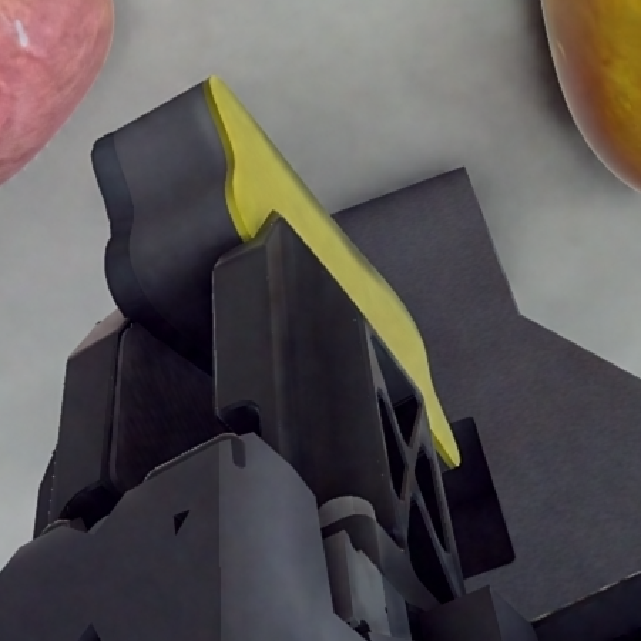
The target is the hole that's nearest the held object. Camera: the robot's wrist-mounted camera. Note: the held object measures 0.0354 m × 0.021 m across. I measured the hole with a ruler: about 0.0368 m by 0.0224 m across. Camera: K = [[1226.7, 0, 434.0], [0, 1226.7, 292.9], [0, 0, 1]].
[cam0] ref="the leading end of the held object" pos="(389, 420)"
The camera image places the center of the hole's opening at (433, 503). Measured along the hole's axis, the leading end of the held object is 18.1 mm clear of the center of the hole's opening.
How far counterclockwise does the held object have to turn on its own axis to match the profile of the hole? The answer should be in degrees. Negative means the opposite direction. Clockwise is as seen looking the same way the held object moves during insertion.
-1
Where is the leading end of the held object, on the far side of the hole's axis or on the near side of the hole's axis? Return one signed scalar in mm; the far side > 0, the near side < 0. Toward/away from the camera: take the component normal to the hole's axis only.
4.7
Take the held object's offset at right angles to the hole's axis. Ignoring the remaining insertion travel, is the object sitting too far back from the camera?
Yes.
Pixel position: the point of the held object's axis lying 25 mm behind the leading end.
(320, 346)
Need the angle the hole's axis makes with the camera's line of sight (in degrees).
44
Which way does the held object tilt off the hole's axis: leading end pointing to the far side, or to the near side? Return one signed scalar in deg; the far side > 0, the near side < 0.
11
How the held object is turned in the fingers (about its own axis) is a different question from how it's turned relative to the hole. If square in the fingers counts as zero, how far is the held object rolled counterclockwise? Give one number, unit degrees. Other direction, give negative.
1
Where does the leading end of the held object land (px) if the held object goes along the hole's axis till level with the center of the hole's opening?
(421, 487)
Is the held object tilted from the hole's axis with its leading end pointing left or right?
right
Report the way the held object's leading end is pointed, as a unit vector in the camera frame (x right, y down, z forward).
[0.40, 0.53, 0.75]
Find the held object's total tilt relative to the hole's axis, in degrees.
15
